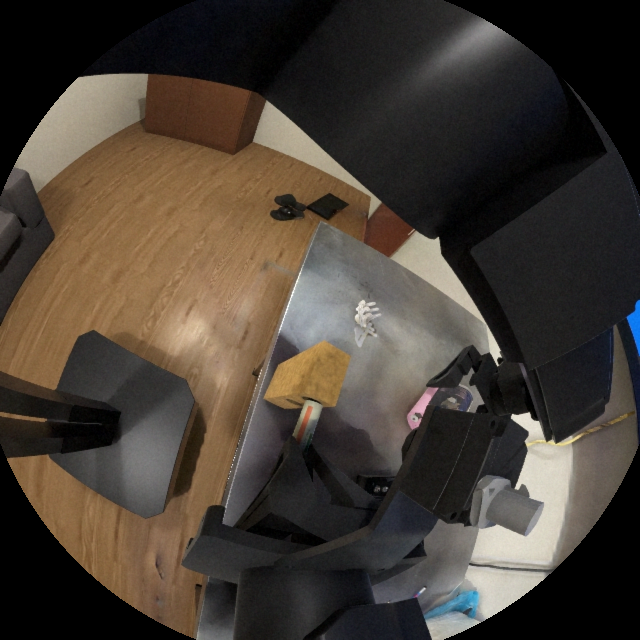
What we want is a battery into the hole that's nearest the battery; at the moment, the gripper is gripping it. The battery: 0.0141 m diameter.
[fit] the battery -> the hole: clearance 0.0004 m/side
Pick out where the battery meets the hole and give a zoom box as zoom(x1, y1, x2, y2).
zoom(260, 370, 360, 470)
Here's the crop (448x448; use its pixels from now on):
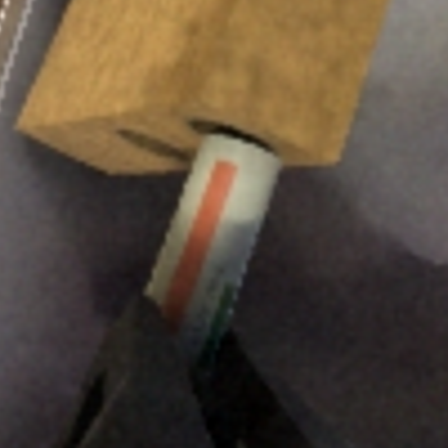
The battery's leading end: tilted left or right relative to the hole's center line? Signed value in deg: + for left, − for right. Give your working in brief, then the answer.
Leading end at (243, 146)
30 mm back along its center line: (186, 308)
If it were straight, that would be at (184, 307)
The difference has a component of 2.0 px right
At about 6.09 px/mm, that's 2.0 / 6.09 = 0.3 mm
Its back end leans asin(0.3 / 30) = 1° that way, so its leading end points left
Final answer: 1
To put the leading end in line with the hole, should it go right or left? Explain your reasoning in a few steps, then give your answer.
Leading end at (243, 146), hole at (230, 137)
Gap along the axis ≈ 0.7 mm
Pushed straight in, it lands at (245, 143)
Its miss has a component of 15.8 px right
Scale that way ≈ 5.8 px/mm
Offset = 15.8 / 5.8 = 2.7 mm
Final answer: left
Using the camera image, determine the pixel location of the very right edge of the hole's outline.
(271, 152)
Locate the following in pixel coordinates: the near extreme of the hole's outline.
(233, 128)
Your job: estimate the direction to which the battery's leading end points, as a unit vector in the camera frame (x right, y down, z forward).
[0.31, -0.78, 0.54]
